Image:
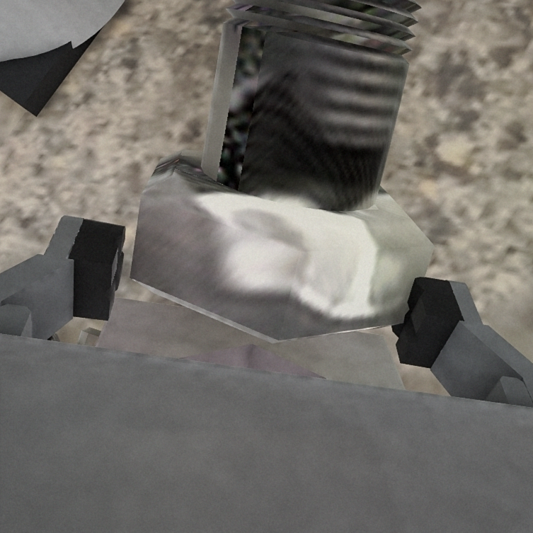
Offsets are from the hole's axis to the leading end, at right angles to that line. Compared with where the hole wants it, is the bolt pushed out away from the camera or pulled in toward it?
Pushed out

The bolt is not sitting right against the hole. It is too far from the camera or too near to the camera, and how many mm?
Too far from the camera, by 15.7 mm.

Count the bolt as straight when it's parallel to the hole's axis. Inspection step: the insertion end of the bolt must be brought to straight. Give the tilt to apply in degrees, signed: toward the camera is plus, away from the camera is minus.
-4°

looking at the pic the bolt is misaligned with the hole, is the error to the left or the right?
to the left

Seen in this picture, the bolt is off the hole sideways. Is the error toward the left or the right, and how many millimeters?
Toward the left, 5.5 mm
